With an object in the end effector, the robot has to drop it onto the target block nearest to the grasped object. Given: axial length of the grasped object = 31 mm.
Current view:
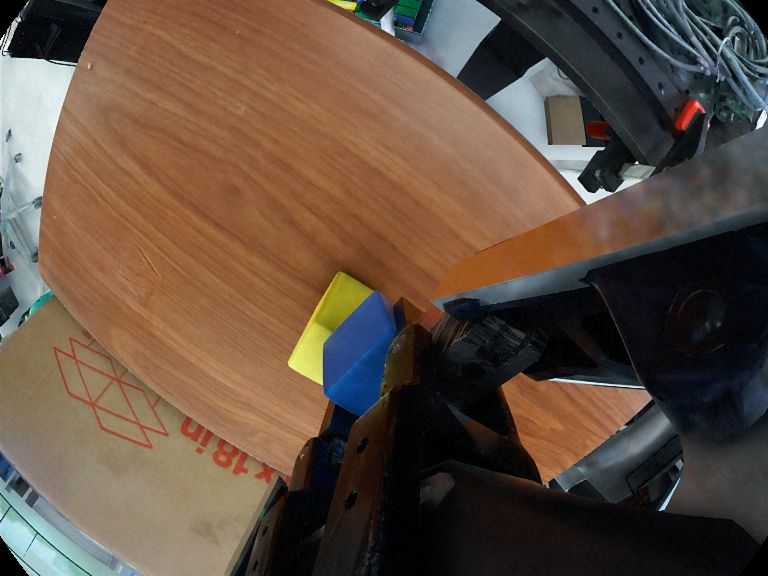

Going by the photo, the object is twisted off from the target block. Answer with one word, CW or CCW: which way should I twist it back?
CCW

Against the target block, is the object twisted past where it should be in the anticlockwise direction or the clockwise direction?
clockwise

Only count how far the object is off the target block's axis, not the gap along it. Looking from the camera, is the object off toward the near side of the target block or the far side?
Near side

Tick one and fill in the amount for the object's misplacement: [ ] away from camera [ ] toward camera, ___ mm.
Toward camera, 20.4 mm

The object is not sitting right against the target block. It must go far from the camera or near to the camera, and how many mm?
Far from the camera, by 20.4 mm.

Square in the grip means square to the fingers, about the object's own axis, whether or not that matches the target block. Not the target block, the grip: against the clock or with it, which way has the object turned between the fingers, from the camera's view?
with

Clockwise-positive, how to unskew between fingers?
-8°

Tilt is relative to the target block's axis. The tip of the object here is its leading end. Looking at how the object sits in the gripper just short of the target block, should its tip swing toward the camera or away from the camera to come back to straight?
Its tip should swing 5° toward the camera.

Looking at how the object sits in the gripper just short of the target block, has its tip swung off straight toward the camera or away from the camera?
Its tip has swung 5° away from the camera.

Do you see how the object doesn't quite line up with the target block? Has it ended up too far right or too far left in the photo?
It's ended up too far right.

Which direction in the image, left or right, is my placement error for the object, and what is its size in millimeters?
Right, 16.8 mm

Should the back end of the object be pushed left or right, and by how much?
Left, 12°

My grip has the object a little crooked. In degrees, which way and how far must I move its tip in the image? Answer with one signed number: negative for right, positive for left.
-12°

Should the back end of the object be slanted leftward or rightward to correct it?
It should be slanted leftward.
